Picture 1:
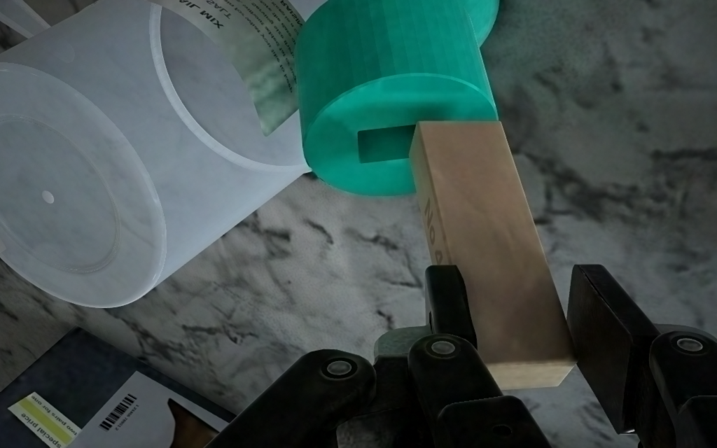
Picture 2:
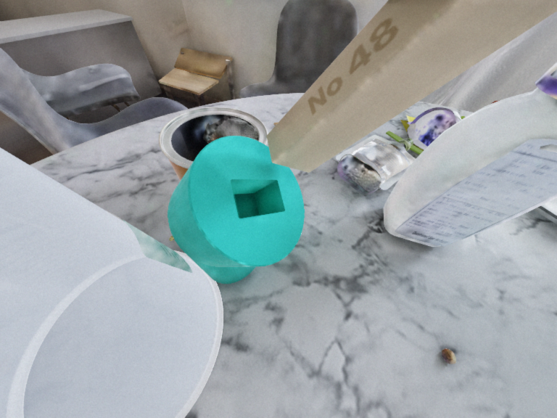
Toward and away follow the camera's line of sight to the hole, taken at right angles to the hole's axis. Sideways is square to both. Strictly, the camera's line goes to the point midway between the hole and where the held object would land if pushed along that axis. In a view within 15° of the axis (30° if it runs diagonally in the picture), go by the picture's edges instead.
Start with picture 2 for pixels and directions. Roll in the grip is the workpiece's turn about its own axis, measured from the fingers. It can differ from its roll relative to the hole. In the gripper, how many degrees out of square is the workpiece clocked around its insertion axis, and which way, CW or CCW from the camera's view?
7° CW
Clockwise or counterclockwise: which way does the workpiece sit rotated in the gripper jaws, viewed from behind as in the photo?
Clockwise
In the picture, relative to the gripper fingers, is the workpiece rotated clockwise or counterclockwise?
It's rotated clockwise.
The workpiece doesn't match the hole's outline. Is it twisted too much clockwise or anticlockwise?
clockwise
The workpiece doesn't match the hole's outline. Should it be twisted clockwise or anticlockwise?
anticlockwise
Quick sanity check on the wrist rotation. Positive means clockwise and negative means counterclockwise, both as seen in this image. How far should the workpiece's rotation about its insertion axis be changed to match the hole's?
-9°
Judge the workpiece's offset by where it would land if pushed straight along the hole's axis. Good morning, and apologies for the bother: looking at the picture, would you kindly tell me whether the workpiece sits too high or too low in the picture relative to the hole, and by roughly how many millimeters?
Too high, by 9.8 mm
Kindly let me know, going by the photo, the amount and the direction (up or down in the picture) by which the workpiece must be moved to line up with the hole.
Down, 9.8 mm
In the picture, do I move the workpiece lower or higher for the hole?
Move it lower in the picture.
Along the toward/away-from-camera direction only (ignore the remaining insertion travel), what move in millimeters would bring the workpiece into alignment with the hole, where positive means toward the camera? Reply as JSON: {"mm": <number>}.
{"mm": 18.7}
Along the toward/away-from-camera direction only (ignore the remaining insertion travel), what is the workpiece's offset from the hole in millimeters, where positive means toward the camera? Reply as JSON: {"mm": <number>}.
{"mm": -18.7}
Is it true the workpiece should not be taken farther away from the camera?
Yes
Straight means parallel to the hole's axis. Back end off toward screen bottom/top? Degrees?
Toward screen top, 5°
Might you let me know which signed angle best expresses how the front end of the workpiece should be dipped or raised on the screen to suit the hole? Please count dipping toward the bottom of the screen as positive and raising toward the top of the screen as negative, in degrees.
-5°
